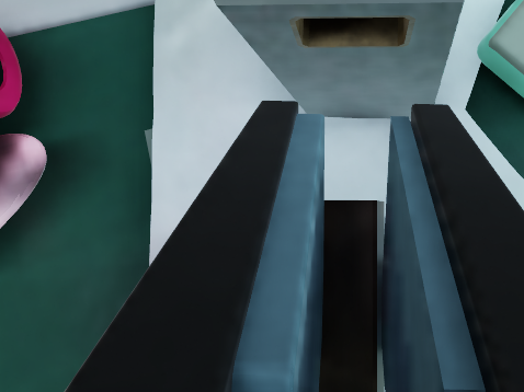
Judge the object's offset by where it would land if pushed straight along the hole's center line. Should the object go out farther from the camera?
No
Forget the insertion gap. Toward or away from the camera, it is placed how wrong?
Too far away from the camera
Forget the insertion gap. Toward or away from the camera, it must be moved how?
Toward the camera
